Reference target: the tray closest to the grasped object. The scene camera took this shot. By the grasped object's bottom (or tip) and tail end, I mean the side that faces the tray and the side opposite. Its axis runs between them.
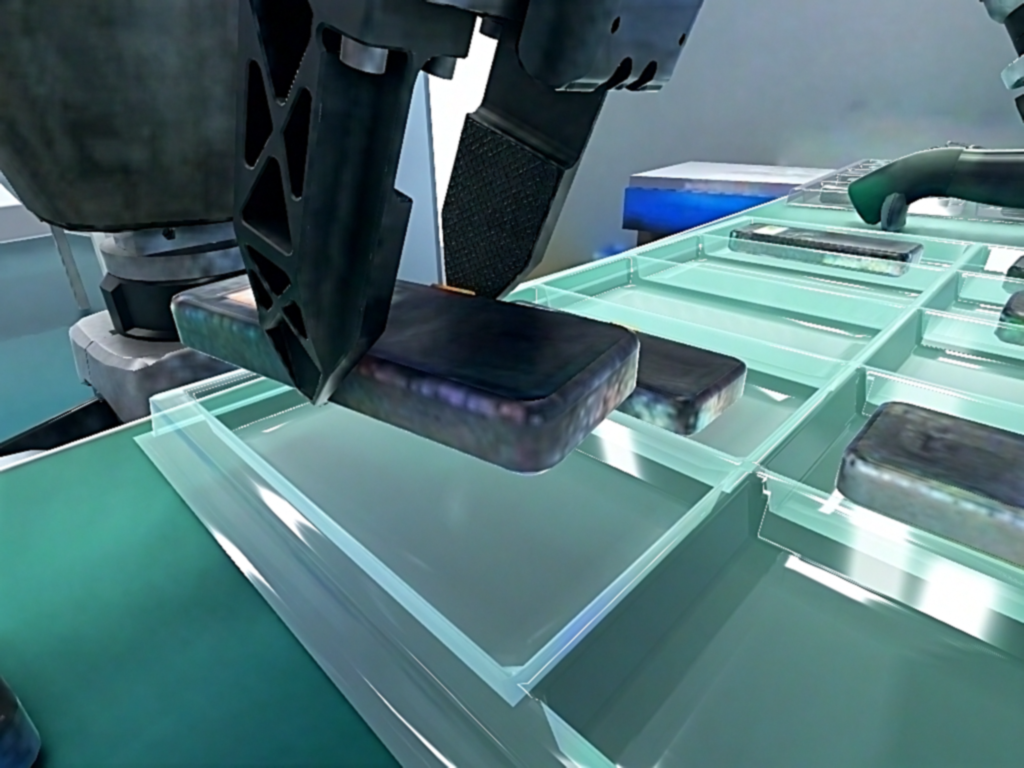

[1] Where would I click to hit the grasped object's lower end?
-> [389, 366]
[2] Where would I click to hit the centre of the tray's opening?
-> [428, 425]
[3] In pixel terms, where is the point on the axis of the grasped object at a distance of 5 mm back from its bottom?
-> [387, 348]
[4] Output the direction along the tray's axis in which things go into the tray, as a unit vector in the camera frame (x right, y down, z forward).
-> [0.01, 0.90, 0.44]
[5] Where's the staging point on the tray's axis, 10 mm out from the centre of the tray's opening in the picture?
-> [425, 395]
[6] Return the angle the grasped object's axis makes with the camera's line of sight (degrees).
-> 66
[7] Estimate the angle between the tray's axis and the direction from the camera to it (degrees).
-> 60
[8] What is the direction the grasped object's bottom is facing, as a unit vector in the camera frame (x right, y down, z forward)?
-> [0.01, 0.89, 0.45]
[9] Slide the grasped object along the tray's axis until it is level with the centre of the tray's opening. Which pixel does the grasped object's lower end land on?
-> [399, 452]
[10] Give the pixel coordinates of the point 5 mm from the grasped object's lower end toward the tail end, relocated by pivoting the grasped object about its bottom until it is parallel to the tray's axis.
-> [387, 348]
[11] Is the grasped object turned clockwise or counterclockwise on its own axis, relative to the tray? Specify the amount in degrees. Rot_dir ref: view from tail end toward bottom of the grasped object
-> 11° counterclockwise
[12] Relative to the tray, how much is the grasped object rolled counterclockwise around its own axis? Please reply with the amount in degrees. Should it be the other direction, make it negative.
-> 11
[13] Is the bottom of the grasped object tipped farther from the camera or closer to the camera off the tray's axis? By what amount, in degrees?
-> 1° farther
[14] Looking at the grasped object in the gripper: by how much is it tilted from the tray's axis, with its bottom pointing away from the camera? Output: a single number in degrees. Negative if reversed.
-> 1
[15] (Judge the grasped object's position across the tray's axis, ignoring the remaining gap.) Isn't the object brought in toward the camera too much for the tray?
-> Yes
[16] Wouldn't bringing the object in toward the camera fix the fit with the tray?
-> No
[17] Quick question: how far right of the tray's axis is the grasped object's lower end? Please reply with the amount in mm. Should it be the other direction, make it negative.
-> -8.7
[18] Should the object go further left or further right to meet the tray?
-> right
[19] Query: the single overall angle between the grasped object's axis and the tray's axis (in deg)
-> 1
